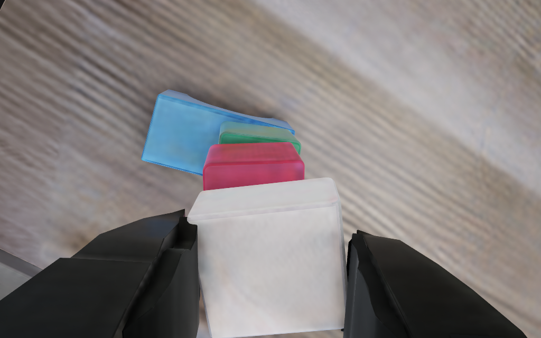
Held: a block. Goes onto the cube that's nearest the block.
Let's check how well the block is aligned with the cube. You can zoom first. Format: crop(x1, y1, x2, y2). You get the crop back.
crop(130, 78, 390, 338)
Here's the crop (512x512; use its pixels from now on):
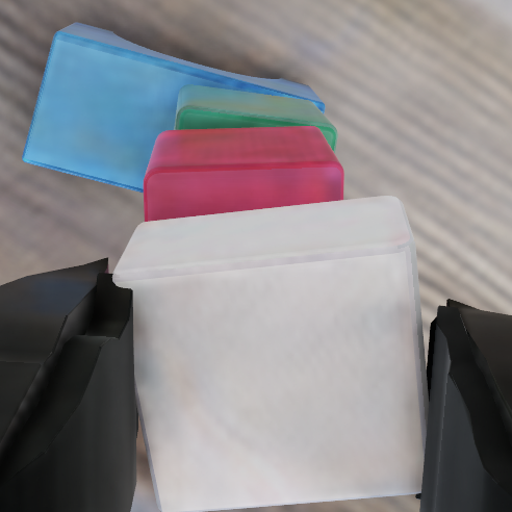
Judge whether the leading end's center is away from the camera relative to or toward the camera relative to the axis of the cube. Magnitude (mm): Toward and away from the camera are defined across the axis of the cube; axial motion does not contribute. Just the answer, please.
2 mm toward
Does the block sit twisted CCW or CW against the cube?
It sits twisted 7.5° CCW.
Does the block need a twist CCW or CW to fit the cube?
It needs a 7.5° twist CW.
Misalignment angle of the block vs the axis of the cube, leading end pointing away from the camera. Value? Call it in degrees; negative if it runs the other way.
-2.8
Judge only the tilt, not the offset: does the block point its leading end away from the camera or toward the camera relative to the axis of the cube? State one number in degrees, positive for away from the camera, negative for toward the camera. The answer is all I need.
-2.8
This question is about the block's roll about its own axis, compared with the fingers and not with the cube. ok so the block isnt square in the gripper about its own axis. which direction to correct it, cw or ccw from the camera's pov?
cw
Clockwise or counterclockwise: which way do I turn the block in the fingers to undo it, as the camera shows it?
clockwise
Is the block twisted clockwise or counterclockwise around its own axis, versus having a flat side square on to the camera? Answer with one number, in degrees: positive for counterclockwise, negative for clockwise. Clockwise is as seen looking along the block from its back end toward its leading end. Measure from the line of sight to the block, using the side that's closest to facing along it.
+10.8
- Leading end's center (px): (282, 320)
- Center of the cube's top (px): (245, 264)
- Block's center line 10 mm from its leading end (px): (279, 363)
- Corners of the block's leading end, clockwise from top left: (135, 220), (400, 191), (420, 413), (177, 435)
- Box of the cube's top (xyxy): [141, 163, 346, 362]
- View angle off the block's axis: 27.6°
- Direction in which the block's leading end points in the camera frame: [0.04, -0.31, 0.95]
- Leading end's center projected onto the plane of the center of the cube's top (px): (266, 250)
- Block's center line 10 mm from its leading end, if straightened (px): (291, 357)
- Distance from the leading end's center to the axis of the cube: 4 mm
